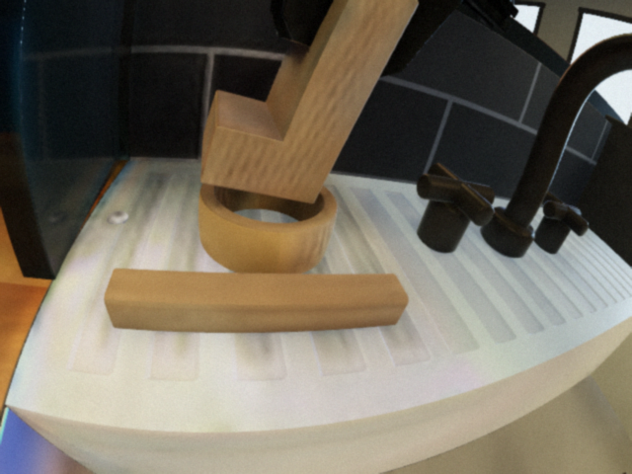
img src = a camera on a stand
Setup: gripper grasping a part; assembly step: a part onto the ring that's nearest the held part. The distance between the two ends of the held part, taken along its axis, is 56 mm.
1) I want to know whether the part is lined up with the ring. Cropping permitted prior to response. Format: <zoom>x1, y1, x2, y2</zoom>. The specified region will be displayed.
<zoom>80, 10, 420, 350</zoom>
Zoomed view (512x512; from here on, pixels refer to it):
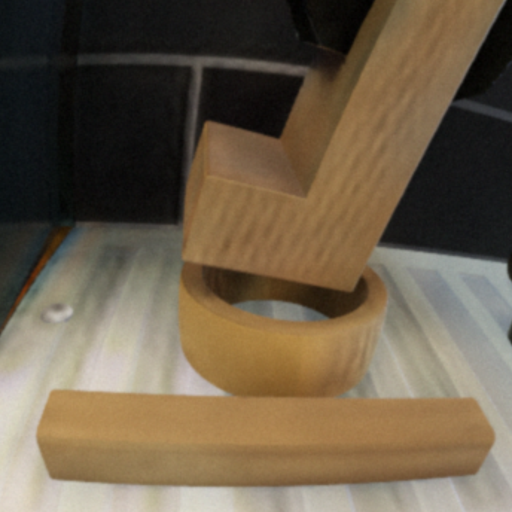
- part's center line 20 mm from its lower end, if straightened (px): [276, 129]

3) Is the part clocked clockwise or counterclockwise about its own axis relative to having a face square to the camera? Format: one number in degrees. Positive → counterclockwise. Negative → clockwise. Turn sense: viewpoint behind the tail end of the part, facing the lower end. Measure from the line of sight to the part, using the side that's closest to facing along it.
15.9
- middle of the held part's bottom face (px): [261, 235]

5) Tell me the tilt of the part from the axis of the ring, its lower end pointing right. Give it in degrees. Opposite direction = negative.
-11.7

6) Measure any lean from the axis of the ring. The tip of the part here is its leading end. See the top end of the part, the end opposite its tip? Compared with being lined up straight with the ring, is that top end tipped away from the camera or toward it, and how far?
Toward the camera, 3.9 degrees.

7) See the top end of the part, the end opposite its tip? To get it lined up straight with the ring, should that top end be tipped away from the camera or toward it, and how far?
Away from the camera, 3.9 degrees.

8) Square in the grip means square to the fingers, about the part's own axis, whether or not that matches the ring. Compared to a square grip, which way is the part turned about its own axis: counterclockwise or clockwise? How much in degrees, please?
counterclockwise, 0.2 degrees
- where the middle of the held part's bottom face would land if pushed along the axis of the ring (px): [257, 270]

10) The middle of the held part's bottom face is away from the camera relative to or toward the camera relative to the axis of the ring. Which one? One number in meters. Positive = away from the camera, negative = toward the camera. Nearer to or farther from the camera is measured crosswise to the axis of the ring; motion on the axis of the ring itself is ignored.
0.0010

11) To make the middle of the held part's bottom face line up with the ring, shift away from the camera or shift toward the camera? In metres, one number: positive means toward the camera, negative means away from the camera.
0.0010
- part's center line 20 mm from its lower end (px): [299, 136]
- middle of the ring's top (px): [286, 276]
